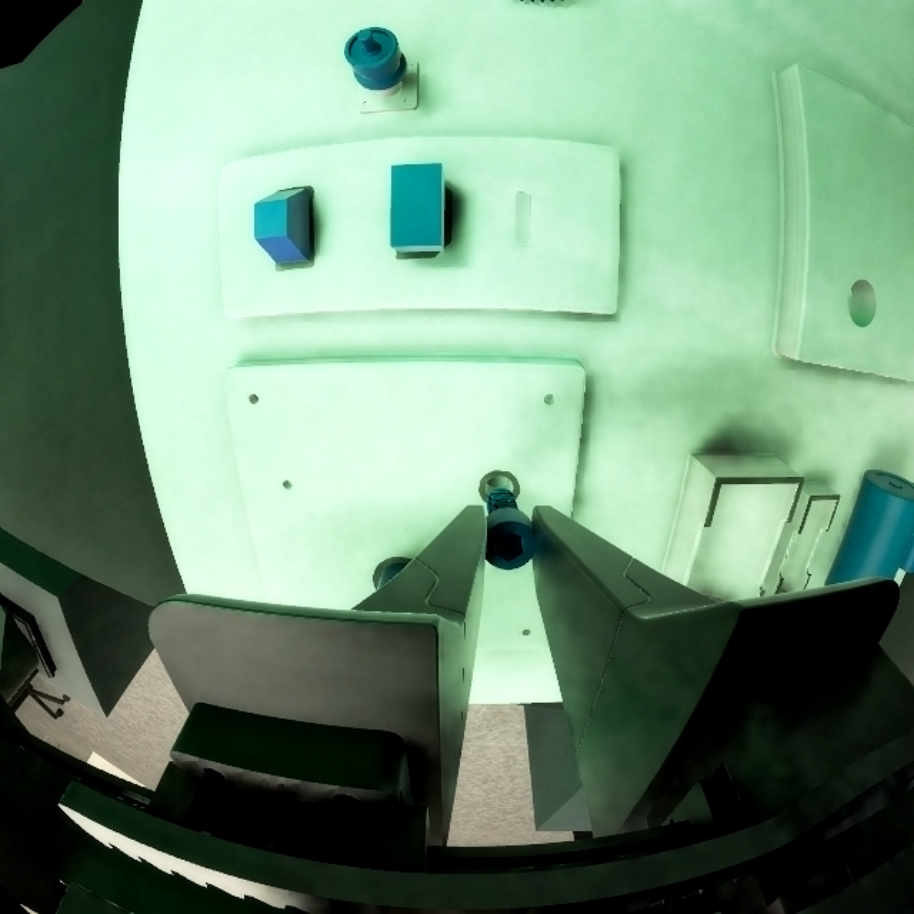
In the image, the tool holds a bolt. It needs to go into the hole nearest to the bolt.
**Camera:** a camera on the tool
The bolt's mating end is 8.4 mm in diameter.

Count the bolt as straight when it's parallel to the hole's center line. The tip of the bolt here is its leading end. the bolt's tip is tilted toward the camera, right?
no
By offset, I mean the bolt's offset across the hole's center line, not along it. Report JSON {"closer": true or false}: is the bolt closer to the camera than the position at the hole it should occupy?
{"closer": true}
